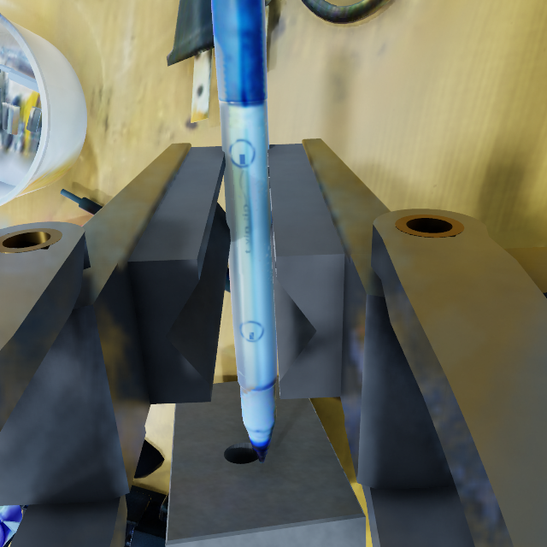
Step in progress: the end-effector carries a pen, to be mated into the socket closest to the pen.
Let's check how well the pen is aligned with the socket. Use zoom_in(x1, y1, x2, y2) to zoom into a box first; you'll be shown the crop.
zoom_in(230, 340, 420, 530)
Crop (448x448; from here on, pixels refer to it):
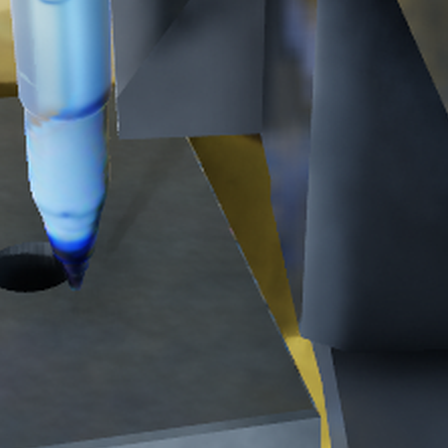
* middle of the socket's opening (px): (31, 266)
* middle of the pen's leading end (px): (75, 289)
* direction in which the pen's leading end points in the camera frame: [0.03, 0.90, 0.43]
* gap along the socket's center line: 1.7 mm
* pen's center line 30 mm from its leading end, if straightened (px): (62, 49)
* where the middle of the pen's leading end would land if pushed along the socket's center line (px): (76, 302)
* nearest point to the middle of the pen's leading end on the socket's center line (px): (30, 253)
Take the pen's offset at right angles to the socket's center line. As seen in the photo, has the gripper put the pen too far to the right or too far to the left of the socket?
It has put it too far to the right.
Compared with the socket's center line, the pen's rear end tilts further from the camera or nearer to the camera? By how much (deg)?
nearer, 12°
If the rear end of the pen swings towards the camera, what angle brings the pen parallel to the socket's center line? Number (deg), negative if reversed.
-12
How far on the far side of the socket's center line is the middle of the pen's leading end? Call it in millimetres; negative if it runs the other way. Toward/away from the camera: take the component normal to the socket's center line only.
-8.4
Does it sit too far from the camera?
No.
